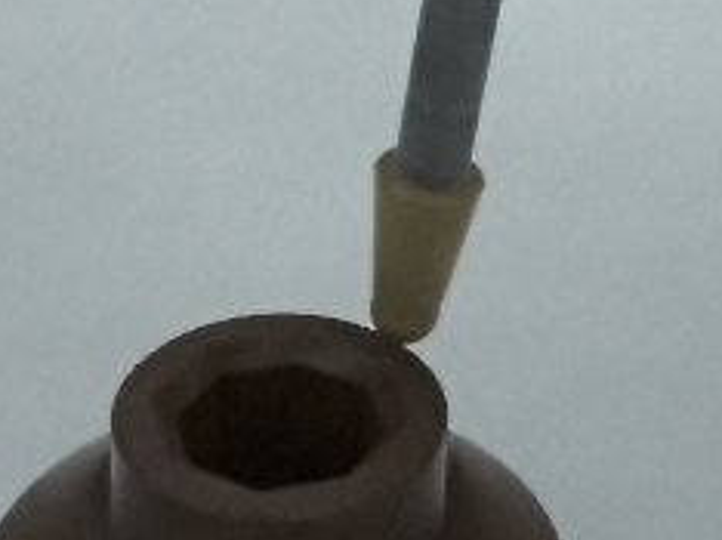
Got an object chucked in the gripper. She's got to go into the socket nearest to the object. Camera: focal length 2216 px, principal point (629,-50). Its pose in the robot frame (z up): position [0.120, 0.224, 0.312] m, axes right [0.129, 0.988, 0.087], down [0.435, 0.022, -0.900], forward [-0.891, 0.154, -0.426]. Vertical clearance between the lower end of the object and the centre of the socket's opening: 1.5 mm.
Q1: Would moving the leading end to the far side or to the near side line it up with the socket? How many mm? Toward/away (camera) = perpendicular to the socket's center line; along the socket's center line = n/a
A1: 5.9 mm to the near side
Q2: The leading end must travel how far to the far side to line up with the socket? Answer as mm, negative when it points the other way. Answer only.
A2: -5.9
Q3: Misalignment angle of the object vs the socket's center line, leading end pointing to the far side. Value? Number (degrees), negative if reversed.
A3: -1
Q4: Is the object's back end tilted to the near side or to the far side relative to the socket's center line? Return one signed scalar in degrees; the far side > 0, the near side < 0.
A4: 1
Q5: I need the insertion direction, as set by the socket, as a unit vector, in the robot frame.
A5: [0.00, 0.00, -1.00]
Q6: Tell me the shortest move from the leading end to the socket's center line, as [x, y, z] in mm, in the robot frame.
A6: [5.6, -7.9, 0.0]
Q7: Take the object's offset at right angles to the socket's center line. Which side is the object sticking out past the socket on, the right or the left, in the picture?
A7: right
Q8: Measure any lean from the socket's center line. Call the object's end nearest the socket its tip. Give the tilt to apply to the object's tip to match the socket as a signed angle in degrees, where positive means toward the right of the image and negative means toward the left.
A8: +6°
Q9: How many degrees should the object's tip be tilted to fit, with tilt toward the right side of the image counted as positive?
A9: 6°
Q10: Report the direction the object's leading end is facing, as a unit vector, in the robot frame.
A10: [0.01, -0.11, -0.99]
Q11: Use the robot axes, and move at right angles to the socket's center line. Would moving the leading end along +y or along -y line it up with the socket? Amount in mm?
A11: 7.9 mm -y
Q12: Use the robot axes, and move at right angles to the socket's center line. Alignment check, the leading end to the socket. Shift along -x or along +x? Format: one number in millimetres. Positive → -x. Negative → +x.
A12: -5.6
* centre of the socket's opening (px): (282,407)
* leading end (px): (400,337)
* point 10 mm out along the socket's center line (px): (285,280)
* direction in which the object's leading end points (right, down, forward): [-0.19, 0.89, 0.40]
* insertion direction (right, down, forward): [-0.09, 0.90, 0.43]
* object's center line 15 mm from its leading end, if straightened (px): (409,148)
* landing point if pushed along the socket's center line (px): (399,355)
